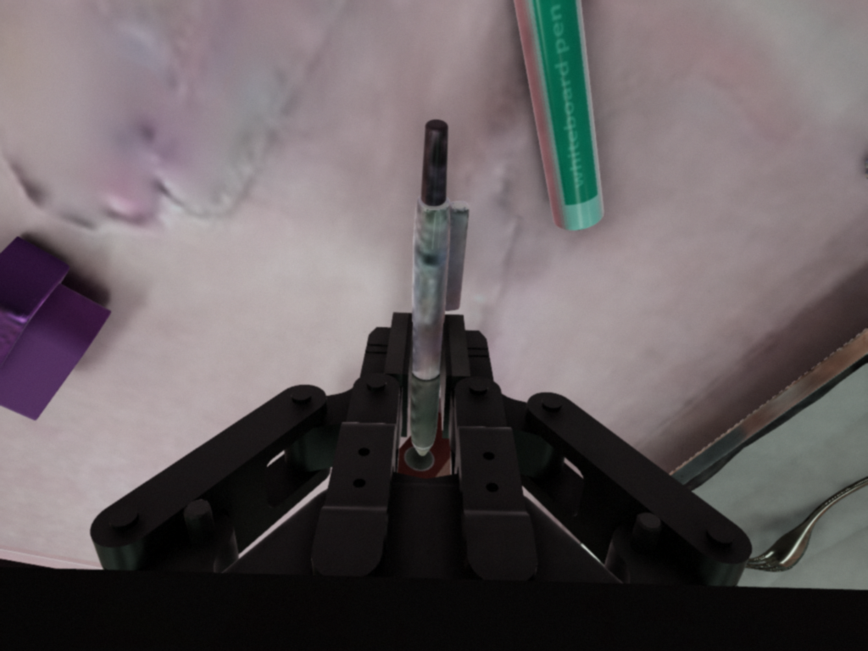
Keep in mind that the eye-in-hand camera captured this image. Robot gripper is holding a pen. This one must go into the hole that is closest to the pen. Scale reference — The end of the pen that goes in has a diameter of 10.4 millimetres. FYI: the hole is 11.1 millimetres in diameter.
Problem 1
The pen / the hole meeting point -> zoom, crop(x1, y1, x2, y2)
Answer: crop(370, 390, 480, 500)
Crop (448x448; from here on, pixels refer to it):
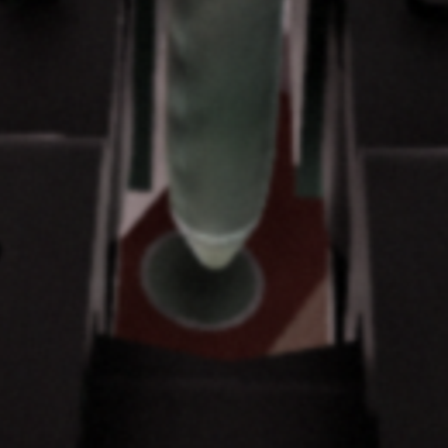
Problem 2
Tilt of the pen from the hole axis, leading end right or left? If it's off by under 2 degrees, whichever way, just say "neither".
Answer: right
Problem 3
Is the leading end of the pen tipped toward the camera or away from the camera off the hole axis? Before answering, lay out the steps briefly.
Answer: Leading end at (214, 256)
30 mm back along its center line: (221, 78)
If it were straight, that would be at (274, 52)
The difference has a component of 35.3 px toward the camera
At about 7.99 px/mm, that's 35.3 / 7.99 = 4.4 mm
Its tail end leans asin(4.4 / 30) = 8° that way, so its leading end points away from the camera
=> away
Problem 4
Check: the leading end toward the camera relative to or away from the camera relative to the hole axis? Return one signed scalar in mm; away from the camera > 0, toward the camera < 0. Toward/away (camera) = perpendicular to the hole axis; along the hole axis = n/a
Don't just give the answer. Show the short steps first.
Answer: Leading end at (214, 256), hole at (202, 277)
Gap along the axis ≈ 4.3 mm
Pushed straight in, it lands at (206, 283)
Its miss has a component of 3.7 px toward the camera
Scale that way ≈ 7.93 px/mm
Offset = 3.7 / 7.93 = 0.5 mm
=> -0.5
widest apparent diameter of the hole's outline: 110 px
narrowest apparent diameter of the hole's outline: 87 px
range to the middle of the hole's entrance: 25.3 cm
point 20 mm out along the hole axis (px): (240, 148)
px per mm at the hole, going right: 10.0
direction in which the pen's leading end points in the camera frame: [-0.04, 0.69, 0.72]
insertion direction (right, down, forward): [-0.20, 0.75, 0.63]
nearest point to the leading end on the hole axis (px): (210, 251)
